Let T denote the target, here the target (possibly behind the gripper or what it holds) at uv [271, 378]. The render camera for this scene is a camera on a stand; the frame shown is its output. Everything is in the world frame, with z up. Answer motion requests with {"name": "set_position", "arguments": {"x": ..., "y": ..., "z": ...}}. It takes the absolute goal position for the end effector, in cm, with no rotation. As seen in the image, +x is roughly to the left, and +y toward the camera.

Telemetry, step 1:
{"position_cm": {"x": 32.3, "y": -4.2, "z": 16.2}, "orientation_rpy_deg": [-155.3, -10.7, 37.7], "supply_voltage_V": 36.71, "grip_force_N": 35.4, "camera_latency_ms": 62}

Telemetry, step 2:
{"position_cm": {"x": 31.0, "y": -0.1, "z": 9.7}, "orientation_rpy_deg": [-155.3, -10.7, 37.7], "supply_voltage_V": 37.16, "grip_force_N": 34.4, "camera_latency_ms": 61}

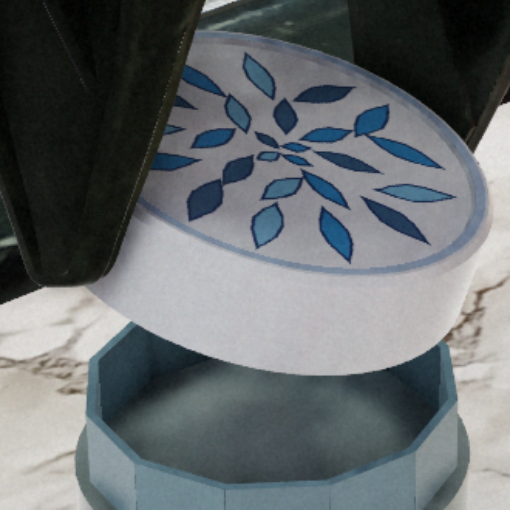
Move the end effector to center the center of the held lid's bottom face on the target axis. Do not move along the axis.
{"name": "set_position", "arguments": {"x": 30.8, "y": -0.3, "z": 9.7}}
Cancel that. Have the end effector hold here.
{"name": "set_position", "arguments": {"x": 31.0, "y": -0.1, "z": 9.7}}
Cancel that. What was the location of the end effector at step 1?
{"x": 32.3, "y": -4.2, "z": 16.2}
